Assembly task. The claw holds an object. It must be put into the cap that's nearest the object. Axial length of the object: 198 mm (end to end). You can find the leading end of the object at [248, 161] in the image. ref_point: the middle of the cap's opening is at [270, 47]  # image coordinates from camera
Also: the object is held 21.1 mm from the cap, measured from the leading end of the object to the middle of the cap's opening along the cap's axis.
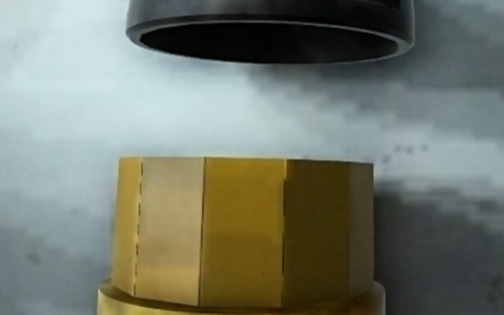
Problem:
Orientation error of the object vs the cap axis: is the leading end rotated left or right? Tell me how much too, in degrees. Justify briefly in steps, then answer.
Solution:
Leading end at [248, 161]
20 mm back along its center line: [244, 272]
If it were straight, that would be at [244, 271]
The difference has a component of 0.6 px right
At about 5.51 px/mm, that's 0.6 / 5.51 = 0.1 mm
Its back end leans asin(0.1 / 20) = 0° that way
Final answer: 0°
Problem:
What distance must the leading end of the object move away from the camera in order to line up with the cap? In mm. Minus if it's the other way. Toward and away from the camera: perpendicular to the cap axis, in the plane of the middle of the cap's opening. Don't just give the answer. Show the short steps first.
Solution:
Leading end at [248, 161], cap at [270, 47]
Gap along the axis ≈ 21.1 mm
Pushed straight in, it lands at [251, 48]
Its miss has a component of 2.0 px away from the camera
Scale that way ≈ 0.8 px/mm
Offset = 2.0 / 0.8 = 2.5 mm
Final answer: -2.5
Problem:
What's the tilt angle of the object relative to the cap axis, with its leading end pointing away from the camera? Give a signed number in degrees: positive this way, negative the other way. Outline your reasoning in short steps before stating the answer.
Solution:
Leading end at [248, 161]
20 mm back along its center line: [244, 272]
If it were straight, that would be at [244, 271]
The difference has a component of 1.4 px toward the camera
At about 1.22 px/mm, that's 1.4 / 1.22 = 1.1 mm
Its back end leans asin(1.1 / 20) = 3° that way, so its leading end points away from the camera
Final answer: 3
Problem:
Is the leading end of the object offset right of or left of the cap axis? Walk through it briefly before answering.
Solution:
Leading end at [248, 161], cap at [270, 47]
Gap along the axis ≈ 21.1 mm
Pushed straight in, it lands at [251, 48]
Its miss has a component of 18.5 px left
Scale that way ≈ 5.34 px/mm
Offset = 18.5 / 5.34 = 3.5 mm
Final answer: left
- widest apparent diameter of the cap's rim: 259 px
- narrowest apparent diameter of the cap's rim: 40 px
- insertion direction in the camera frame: [0.03, -0.99, 0.10]
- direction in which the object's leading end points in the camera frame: [0.02, -0.99, 0.16]
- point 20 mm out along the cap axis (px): [267, 155]
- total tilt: 3°
